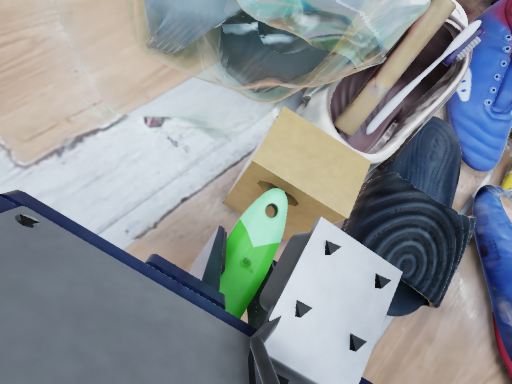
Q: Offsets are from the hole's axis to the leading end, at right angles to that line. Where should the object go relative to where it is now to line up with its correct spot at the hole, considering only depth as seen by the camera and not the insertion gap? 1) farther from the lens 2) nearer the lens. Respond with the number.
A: 1

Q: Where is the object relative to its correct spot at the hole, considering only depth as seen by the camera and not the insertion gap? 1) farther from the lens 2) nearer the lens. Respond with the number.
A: 2
